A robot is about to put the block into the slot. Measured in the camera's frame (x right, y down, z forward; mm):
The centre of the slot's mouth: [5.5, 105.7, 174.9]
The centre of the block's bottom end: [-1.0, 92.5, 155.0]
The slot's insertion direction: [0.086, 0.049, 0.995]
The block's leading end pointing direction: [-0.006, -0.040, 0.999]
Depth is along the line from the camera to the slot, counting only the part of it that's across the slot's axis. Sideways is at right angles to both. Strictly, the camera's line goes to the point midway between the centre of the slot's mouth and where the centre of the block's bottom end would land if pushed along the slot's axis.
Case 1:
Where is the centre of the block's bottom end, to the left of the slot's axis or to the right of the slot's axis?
Left

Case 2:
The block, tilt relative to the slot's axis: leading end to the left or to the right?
Left

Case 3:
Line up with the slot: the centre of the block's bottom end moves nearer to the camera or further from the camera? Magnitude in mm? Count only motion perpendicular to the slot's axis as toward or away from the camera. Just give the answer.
Further, 11.4 mm

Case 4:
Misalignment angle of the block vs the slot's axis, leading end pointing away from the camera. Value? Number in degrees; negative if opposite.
-4.4
